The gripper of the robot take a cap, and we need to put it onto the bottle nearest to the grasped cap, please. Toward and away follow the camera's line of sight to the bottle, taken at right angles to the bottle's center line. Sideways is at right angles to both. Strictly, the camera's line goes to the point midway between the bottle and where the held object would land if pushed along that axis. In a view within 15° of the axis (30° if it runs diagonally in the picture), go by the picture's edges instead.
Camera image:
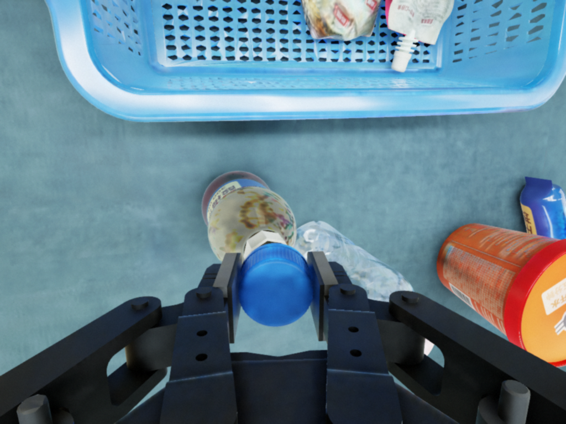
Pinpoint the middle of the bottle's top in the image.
[270, 260]

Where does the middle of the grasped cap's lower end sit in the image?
[274, 275]

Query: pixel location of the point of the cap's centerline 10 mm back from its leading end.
[275, 285]

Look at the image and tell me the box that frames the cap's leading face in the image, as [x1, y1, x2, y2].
[240, 242, 309, 307]

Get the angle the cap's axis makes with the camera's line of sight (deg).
24

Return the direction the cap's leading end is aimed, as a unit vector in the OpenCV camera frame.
[-0.05, -0.23, 0.97]

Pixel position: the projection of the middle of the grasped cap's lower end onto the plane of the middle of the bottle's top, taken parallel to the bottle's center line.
[261, 252]

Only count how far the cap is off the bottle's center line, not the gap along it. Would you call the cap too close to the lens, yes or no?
Yes

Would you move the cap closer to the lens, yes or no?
No

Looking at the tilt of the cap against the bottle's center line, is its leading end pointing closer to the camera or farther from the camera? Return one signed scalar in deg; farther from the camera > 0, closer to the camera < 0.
6

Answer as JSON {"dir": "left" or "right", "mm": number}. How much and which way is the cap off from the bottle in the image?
{"dir": "left", "mm": 2.0}

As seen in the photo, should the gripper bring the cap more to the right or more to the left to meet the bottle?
It should bring it more to the right.

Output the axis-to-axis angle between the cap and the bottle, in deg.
12
